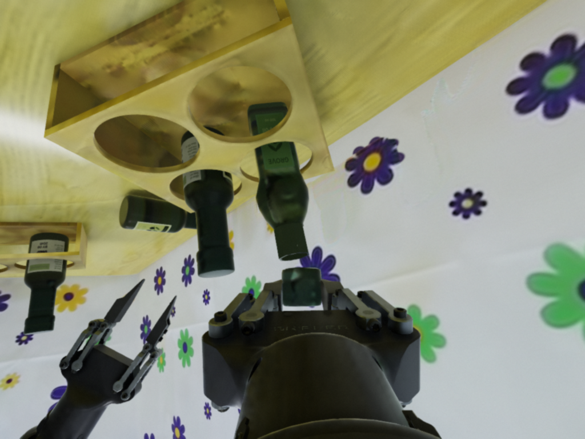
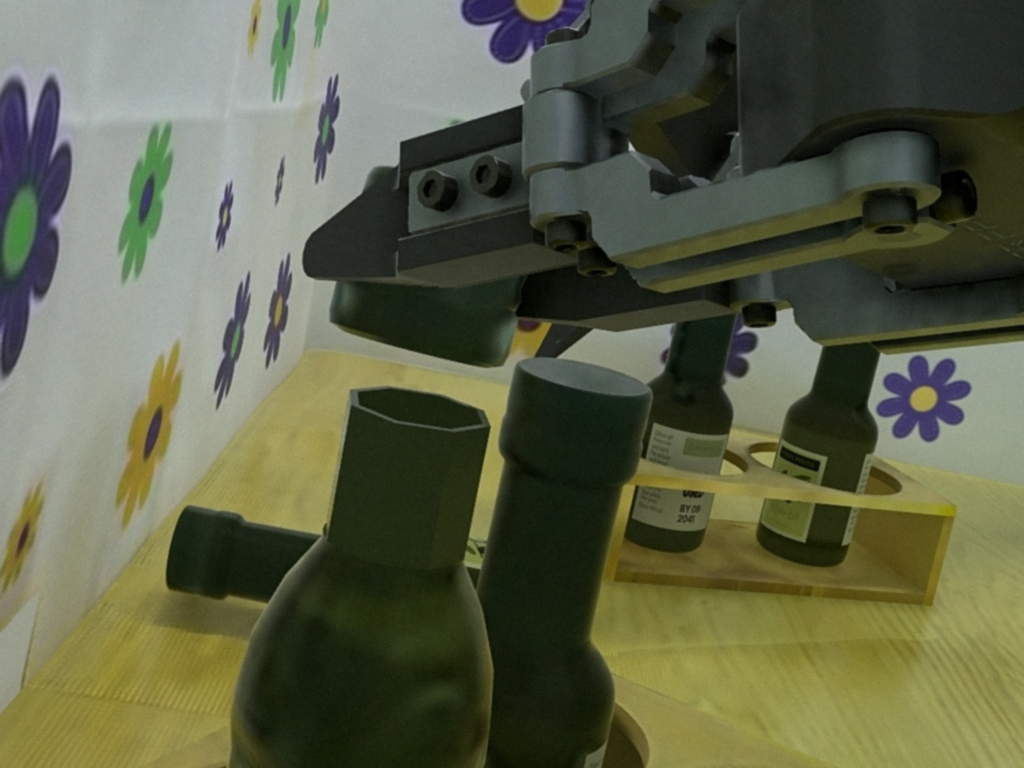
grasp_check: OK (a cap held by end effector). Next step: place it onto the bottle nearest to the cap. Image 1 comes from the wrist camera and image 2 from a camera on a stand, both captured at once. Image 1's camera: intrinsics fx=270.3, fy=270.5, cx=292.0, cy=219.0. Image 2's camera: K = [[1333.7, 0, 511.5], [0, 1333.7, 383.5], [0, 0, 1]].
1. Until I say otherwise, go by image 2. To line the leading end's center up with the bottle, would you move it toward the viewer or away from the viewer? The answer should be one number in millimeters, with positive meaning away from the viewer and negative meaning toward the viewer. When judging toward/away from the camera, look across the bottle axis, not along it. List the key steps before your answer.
Image 2: leading end at (415, 349), bottle at (419, 407)
Image 1: leading end at (301, 268), bottle at (294, 256)
Let g be the gap along the axis, d the offset away from image 2's camera, and s the offset to the right in image 2
s ≈ -2.5 mm
In image 2 it looks 9.8 mm out along the axis: 0.97 g + 0.25 d = 9.8
In image 1 it looks 3.6 mm across the axis (right is positive): -0.73 d - 0.69 s = 3.6
Solving: g = 10.8 mm, d = -2.6 mm
Answer: 2.6

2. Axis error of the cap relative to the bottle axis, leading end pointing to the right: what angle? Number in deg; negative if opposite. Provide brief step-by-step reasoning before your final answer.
Leading end at (415, 349)
10 mm back along its center line: (429, 292)
If it were straight, that would be at (425, 292)
The difference has a component of 3.9 px to the right
At about 5.85 px/mm, that's 3.9 / 5.85 = 0.7 mm
Its back end leans asin(0.7 / 10) = 4° that way, so its leading end points to the left
Answer: -4

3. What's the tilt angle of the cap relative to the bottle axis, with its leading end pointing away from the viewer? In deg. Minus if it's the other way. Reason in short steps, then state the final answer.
Leading end at (415, 349)
10 mm back along its center line: (429, 292)
If it were straight, that would be at (425, 292)
The difference has a component of 1.7 px away from the viewer
At about 0.98 px/mm, that's 1.7 / 0.98 = 1.7 mm
Its back end leans asin(1.7 / 10) = 10° that way, so its leading end points toward the viewer
Answer: -10

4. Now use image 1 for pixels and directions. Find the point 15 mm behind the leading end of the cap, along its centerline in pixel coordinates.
(301, 287)

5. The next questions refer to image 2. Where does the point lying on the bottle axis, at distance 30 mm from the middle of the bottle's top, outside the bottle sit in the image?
(450, 240)

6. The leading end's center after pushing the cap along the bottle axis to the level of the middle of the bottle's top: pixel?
(404, 408)

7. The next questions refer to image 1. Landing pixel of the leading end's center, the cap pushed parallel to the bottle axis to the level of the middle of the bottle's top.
(298, 256)

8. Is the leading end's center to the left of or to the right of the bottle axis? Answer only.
right

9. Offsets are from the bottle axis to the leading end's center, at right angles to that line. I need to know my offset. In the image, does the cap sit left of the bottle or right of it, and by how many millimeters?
Right of it, 3.6 mm
